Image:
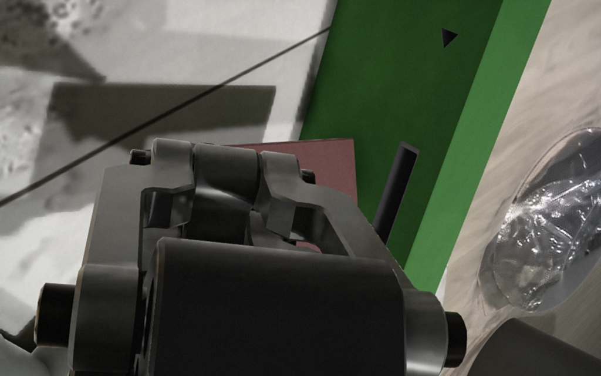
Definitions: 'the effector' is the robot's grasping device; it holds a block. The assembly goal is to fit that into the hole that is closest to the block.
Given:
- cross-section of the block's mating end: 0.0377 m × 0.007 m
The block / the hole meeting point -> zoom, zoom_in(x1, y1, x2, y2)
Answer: zoom_in(290, 90, 500, 300)
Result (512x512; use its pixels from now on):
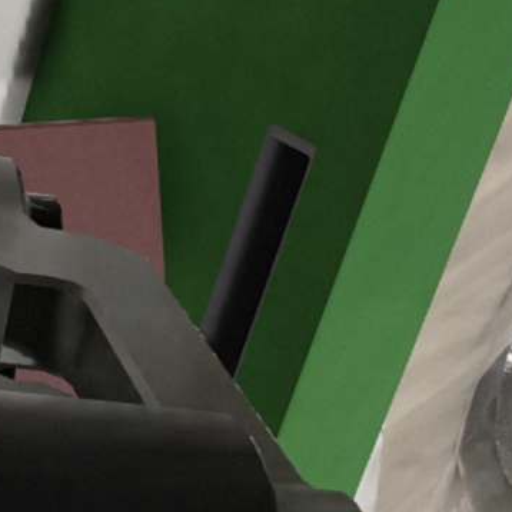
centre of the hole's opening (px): (247, 267)
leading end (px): (144, 247)
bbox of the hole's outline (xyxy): [187, 134, 311, 395]
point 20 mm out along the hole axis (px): (162, 287)
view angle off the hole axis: 35.5 degrees
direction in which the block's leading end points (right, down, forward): [0.66, -0.12, 0.74]

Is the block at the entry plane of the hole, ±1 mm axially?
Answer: no
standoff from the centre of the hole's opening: 16 mm
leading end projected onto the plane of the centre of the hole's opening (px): (211, 233)

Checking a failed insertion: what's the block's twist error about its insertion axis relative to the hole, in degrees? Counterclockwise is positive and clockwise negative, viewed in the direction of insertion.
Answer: 25.2°

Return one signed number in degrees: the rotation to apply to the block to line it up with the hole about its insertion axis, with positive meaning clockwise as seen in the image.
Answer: 25.2

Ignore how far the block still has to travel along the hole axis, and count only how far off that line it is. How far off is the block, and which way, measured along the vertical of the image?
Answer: 6 mm toward the top

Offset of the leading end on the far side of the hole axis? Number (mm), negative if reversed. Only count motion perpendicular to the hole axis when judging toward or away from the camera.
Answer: 5

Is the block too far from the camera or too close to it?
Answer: Too far from the camera, by 5 mm.
